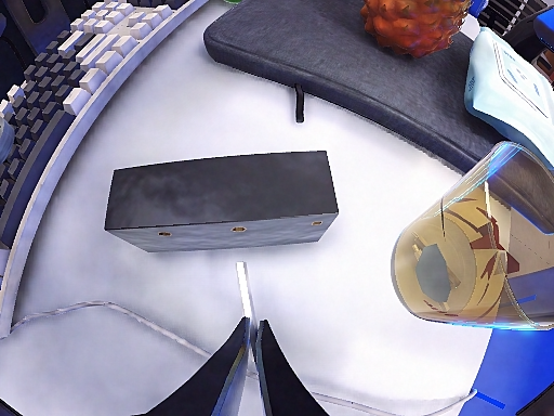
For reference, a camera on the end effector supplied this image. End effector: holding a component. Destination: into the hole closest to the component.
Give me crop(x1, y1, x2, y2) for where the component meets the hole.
crop(160, 200, 290, 330)
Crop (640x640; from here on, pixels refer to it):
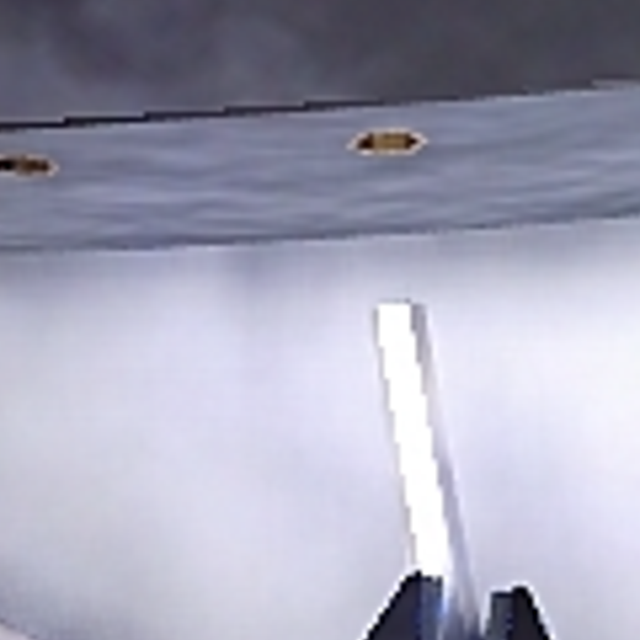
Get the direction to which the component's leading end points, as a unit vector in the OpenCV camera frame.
[-0.19, -0.90, 0.39]
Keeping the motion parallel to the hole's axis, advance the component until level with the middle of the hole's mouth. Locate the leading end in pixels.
[387, 162]
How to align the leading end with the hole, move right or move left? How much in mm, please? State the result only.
Right, 0.1 mm
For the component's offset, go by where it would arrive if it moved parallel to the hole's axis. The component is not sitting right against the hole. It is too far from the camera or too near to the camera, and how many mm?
Too far from the camera, by 6.3 mm.
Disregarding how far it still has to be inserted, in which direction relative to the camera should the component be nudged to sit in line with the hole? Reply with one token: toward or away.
toward
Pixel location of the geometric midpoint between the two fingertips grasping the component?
[453, 600]
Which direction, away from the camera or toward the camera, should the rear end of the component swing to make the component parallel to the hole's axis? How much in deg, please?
Away, 3°
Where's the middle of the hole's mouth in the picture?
[387, 142]
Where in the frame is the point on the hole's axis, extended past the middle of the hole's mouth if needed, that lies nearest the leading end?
[395, 296]
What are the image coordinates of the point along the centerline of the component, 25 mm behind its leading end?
[440, 574]
